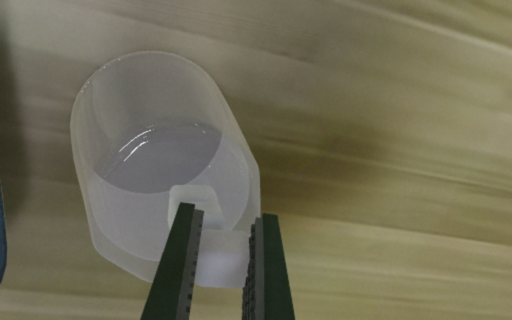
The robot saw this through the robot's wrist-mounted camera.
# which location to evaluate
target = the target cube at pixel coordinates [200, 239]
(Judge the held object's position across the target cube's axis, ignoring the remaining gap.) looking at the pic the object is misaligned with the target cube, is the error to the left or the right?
to the right

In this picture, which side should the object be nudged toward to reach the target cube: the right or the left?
It should be nudged toward the left.

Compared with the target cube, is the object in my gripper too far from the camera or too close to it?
It's too far from the camera.

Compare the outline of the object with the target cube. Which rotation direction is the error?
Counterclockwise

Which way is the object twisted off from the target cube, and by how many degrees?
Counterclockwise, 5°

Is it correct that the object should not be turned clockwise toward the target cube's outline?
No

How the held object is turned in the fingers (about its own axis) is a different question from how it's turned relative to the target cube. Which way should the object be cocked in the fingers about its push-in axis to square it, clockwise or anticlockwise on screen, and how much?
clockwise, 5°

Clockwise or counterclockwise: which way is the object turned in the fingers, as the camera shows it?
counterclockwise

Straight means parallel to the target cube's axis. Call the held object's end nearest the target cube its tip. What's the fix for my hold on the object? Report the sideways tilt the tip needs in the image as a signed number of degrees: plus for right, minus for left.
-14°

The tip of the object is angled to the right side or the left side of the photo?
It is angled to the right side.

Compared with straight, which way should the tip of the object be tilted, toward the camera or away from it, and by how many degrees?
Toward the camera, 5°
